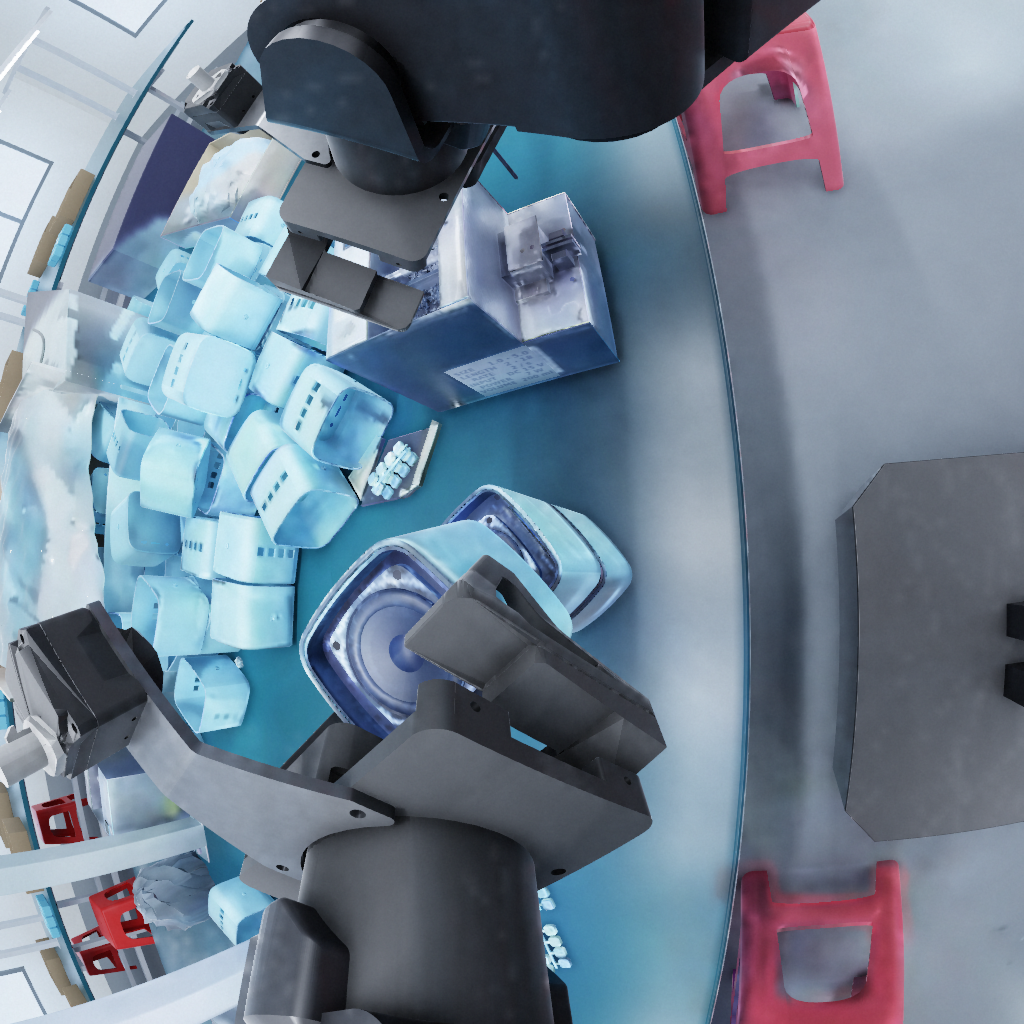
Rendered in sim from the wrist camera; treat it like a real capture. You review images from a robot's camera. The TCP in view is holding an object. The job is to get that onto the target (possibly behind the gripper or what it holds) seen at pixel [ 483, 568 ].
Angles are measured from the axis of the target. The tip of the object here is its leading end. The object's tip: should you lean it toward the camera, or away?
toward
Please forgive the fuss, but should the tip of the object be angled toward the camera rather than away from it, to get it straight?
Yes
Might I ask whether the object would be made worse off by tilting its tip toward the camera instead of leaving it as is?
No
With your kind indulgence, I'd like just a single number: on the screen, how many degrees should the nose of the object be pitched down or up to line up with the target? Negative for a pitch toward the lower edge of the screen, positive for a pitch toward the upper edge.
-12°
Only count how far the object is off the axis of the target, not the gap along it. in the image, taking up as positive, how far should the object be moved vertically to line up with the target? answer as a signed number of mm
+25.2 mm
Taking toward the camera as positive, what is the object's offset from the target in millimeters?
19.5 mm
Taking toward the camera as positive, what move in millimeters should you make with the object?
-19.5 mm
